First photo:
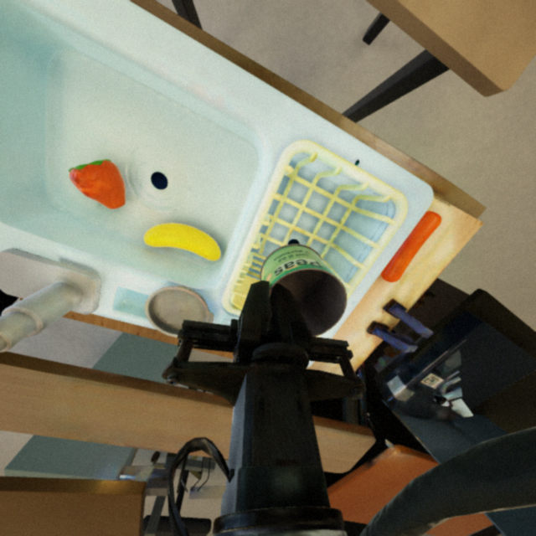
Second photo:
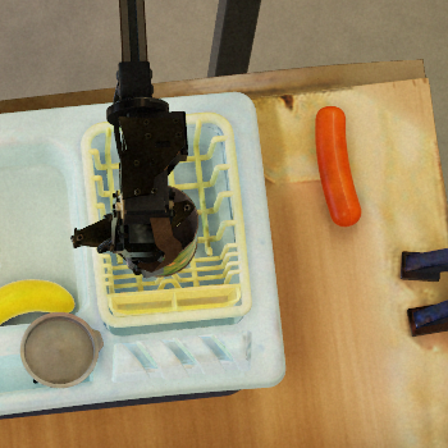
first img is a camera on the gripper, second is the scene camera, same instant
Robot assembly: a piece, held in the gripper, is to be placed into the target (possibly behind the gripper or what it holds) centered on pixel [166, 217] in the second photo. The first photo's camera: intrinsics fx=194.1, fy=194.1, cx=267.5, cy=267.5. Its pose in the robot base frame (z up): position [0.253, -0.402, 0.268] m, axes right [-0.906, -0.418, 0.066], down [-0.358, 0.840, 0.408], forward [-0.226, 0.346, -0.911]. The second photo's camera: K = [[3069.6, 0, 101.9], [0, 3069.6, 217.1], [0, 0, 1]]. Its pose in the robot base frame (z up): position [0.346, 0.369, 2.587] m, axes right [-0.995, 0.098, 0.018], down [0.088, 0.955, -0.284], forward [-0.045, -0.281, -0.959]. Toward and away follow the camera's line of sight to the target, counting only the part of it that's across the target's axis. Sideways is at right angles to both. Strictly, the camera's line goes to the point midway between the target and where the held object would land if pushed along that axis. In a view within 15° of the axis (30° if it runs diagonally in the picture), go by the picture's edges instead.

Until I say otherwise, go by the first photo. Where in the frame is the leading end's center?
(292, 275)

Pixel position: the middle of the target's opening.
(308, 260)

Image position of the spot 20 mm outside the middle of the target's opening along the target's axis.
(314, 268)

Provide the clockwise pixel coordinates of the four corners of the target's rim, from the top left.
(296, 142), (407, 206), (316, 336), (225, 306)

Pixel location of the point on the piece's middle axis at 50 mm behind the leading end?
(304, 303)

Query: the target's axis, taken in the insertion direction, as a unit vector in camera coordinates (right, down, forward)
[-0.07, -0.41, 0.91]

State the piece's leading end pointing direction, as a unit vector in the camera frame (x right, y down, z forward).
[-0.06, -0.40, 0.91]

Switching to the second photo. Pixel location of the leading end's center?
(158, 239)

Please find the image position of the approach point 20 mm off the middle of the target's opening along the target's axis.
(166, 210)

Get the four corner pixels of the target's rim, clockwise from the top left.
(87, 130), (223, 118), (245, 305), (107, 318)

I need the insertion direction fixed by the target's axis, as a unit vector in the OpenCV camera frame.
[-0.02, 0.28, 0.96]

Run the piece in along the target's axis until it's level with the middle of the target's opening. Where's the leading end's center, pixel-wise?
(158, 240)

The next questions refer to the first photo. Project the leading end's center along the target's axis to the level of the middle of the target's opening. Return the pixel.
(292, 273)

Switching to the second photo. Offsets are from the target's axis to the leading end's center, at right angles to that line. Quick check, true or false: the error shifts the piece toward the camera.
True

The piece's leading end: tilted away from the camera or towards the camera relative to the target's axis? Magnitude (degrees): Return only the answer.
towards, 0.3 deg

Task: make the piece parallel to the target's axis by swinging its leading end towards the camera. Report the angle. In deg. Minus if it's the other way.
-0.3

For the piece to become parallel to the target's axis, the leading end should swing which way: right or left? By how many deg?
left, 0.5 deg

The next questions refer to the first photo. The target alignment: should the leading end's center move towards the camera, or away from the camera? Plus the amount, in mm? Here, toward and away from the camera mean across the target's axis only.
towards, 4.9 mm

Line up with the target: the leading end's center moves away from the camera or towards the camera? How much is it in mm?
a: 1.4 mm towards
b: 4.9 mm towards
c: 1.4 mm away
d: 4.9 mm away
b
